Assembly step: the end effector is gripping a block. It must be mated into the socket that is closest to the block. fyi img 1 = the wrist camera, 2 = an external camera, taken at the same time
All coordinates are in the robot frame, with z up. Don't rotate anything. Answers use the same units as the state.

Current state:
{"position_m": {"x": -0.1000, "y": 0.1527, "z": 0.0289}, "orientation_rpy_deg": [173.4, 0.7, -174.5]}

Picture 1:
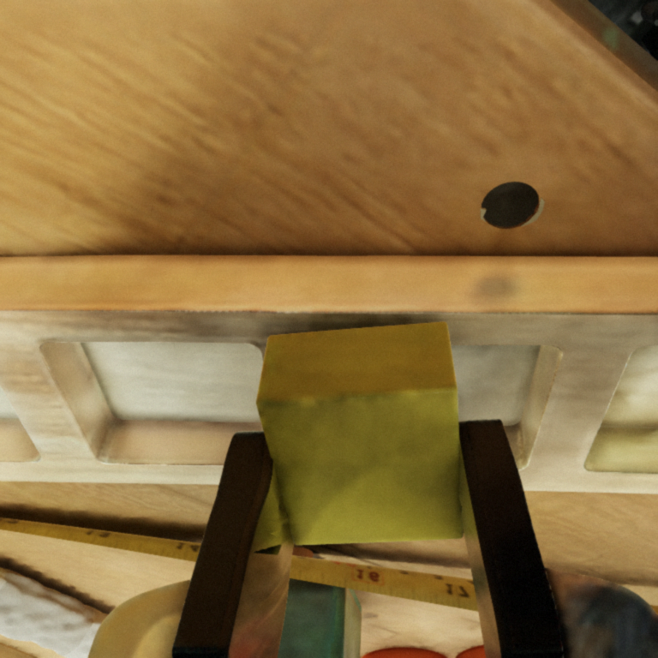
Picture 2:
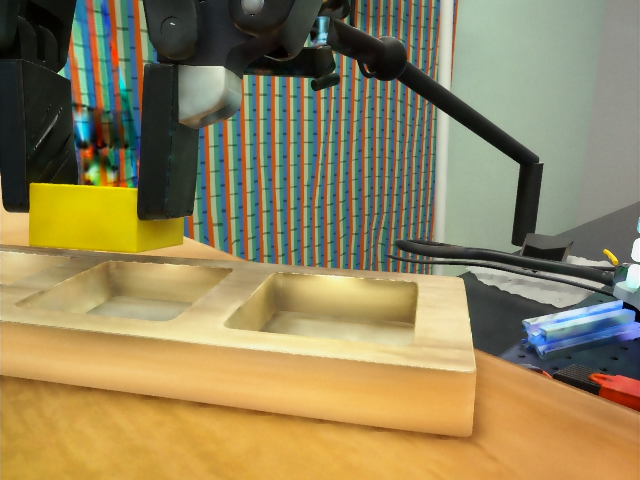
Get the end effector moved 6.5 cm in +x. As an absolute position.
{"x": -0.0350, "y": 0.1527, "z": 0.0289}

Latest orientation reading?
[173.4, 0.7, -174.5]

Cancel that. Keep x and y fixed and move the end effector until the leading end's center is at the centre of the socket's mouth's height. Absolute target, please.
{"x": -0.1000, "y": 0.1527, "z": 0.0221}
